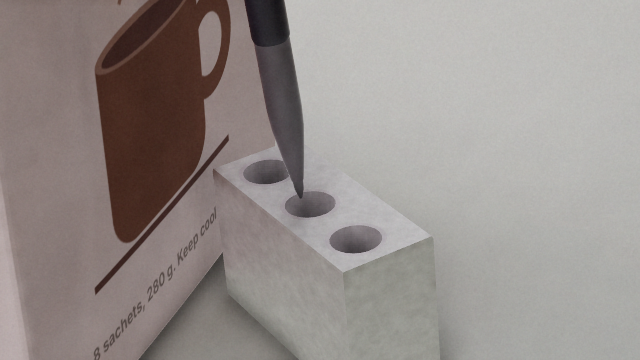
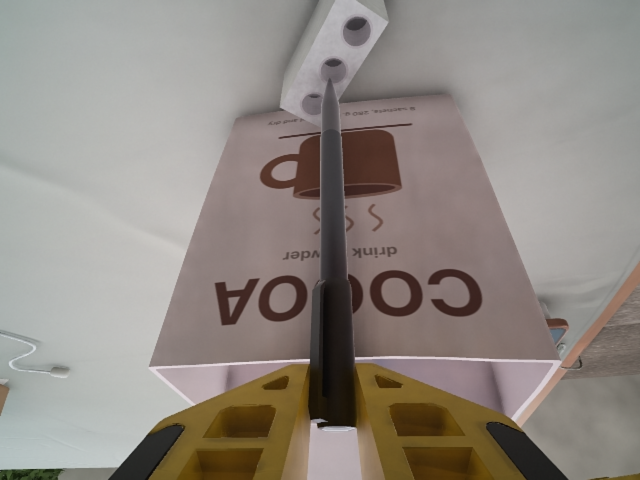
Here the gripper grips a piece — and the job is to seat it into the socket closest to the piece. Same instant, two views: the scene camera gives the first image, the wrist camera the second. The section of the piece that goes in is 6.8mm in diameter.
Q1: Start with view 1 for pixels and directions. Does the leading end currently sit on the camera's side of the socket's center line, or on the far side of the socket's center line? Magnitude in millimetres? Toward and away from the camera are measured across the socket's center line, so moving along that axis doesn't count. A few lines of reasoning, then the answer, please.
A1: View 1: leading end at x=300, y=197, socket at x=310, y=204
View 2: leading end at x=329, y=78, socket at x=333, y=71
Let g be the gap along the axis, d the offset away from view 1's camera, and s the offset to the right in view 1
s ≈ -2.0 mm
In view 1 it looks 1.7 mm out along the axis: 0.86 g + 0.51 d = 1.7
In view 2 it looks -1.9 mm across the axis (right is positive): -0.87 d - 0.49 s = -1.9
Solving: g = 0.0 mm, d = 3.3 mm
=> 3.3 mm to the far side
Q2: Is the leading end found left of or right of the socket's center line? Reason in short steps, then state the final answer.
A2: Leading end at x=300, y=197, socket at x=310, y=204
Gap along the axis ≈ 0.0 mm
Pushed straight in, it lands at x=300, y=198
Its miss has a component of 8.6 px left
Scale that way ≈ 4.29 px/mm
Offset = 8.6 / 4.29 = 2.0 mm
=> left
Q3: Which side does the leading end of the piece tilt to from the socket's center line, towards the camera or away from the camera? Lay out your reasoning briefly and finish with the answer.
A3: If it were straight, the piece would be seen about 59° from end-on
It's seen about 62° from end-on
Its back end leans 62 - 59 = 3° away from the camera, so its leading end points towards the camera
=> towards
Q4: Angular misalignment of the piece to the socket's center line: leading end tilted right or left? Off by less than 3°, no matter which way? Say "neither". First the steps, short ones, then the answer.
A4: Leading end at x=300, y=197
30 mm back along its center line: x=280, y=82
If it were straight, that would be at x=289, y=83
The difference has a component of 9.4 px left
At about 4.43 px/mm, that's 9.4 / 4.43 = 2.1 mm
Its back end leans asin(2.1 / 30) = 4° that way, so its leading end points right
=> right
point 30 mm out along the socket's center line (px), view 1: x=299, y=89
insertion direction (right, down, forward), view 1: [0.08, 0.86, 0.50]
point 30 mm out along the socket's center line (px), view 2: x=334, y=106
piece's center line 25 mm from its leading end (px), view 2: x=330, y=111
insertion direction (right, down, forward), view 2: [0.01, -0.78, 0.62]
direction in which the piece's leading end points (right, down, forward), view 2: [0.01, -0.83, 0.56]
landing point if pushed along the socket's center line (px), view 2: x=329, y=78
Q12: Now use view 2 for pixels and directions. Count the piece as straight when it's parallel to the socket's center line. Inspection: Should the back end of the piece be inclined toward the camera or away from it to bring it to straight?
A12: The back end should be inclined 5° toward the camera.
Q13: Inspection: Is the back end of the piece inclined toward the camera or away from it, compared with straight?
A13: The back end is inclined 5° away from the camera.
